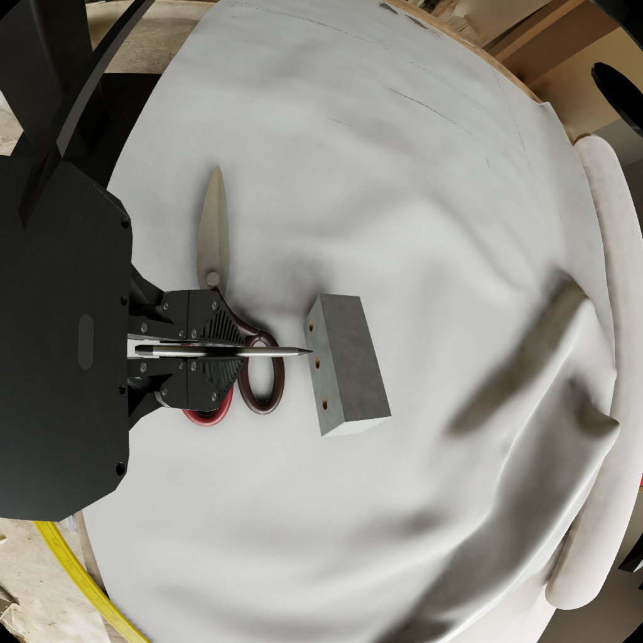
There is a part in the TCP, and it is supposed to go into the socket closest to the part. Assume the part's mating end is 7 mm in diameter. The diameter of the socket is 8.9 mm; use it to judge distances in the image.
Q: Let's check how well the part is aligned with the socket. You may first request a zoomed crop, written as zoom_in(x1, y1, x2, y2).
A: zoom_in(240, 300, 340, 400)
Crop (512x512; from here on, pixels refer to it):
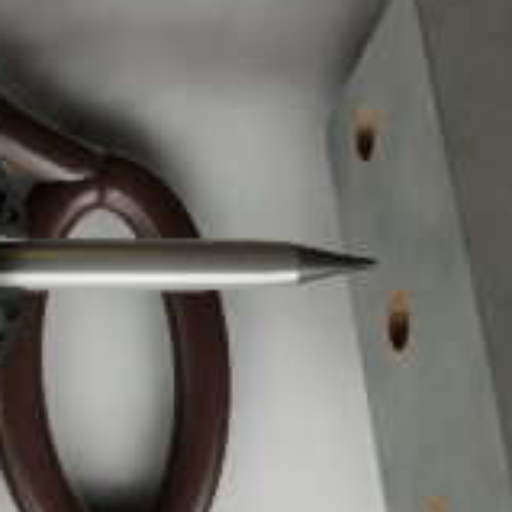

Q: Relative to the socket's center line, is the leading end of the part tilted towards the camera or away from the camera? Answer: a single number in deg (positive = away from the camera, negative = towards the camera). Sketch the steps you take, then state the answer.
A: If it were straight, the part would be seen about 70° from end-on
It's seen about 65° from end-on
Its tail end leans 70 - 65 = 5° towards the camera, so its leading end points away from the camera
Final answer: 5

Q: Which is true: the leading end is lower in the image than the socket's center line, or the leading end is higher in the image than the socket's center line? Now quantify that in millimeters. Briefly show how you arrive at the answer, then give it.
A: Leading end at [376, 263], socket at [398, 321]
Gap along the axis ≈ 1.8 mm
Pushed straight in, it lands at [387, 263]
Its miss has a component of 58.4 px up in the image
Scale that way ≈ 6.63 px/mm
Offset = 58.4 / 6.63 = 8.8 mm
Final answer: higher, 8.8 mm

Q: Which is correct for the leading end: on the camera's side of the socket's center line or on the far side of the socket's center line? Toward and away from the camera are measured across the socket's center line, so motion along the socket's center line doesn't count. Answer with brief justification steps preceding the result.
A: Leading end at [376, 263], socket at [398, 321]
Gap along the axis ≈ 1.8 mm
Pushed straight in, it lands at [387, 263]
Its miss has a component of 10.0 px away from the camera
Scale that way ≈ 2.31 px/mm
Offset = 10.0 / 2.31 = 4.3 mm
Final answer: far side

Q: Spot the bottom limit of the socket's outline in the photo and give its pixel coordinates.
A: [398, 352]

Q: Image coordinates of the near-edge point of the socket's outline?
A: [409, 322]

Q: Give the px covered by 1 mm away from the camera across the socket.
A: 2.4

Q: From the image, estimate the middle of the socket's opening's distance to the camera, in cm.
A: 23.3 cm

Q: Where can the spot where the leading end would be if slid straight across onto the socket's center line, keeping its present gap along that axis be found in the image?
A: [386, 322]

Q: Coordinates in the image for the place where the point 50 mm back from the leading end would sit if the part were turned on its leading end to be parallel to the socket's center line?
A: [46, 261]
